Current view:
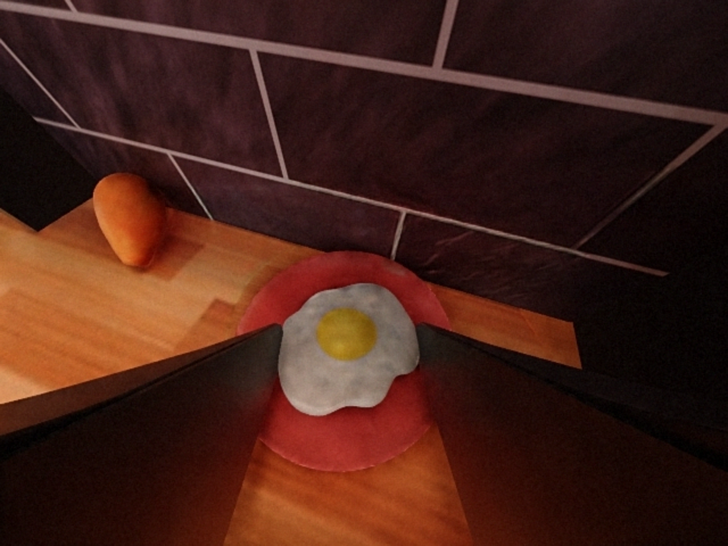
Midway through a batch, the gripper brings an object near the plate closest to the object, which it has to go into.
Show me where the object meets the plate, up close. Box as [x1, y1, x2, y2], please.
[160, 106, 600, 546]
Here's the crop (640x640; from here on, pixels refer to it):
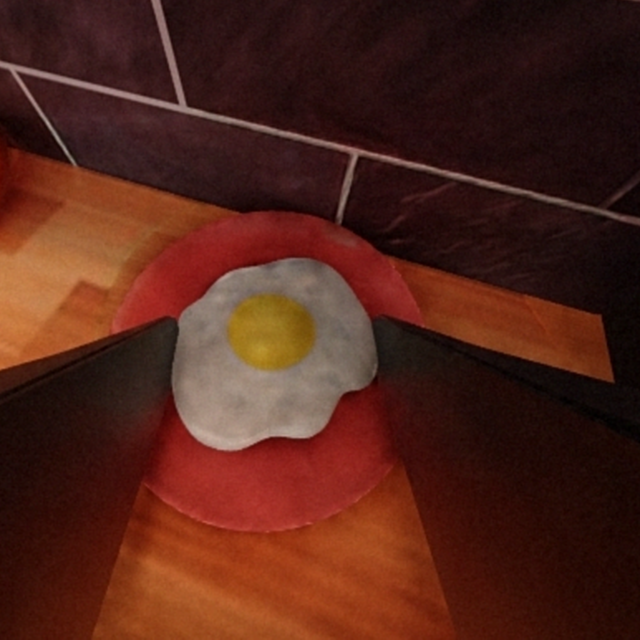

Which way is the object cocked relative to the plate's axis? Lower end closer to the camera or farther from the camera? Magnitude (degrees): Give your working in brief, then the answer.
Lower end at (273, 340)
10 mm back along its center line: (273, 323)
If it were straight, that would be at (273, 327)
The difference has a component of 4.8 px farther from the camera
At about 3.62 px/mm, that's 4.8 / 3.62 = 1.3 mm
Its upper end leans asin(1.3 / 10) = 7° that way, so its lower end points closer to the camera
So: 7 degrees closer

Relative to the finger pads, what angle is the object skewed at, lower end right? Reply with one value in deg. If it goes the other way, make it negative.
0

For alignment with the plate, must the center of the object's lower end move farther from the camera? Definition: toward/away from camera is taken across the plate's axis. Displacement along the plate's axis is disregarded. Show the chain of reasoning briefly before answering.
Lower end at (273, 340), plate at (274, 332)
Gap along the axis ≈ 4.6 mm
Pushed straight in, it lands at (273, 345)
Its miss has a component of 12.8 px closer to the camera
Scale that way ≈ 3.24 px/mm
Offset = 12.8 / 3.24 = 4.0 mm
So: yes
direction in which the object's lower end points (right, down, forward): [-0.04, 0.67, 0.74]
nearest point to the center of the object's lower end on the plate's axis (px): (274, 326)
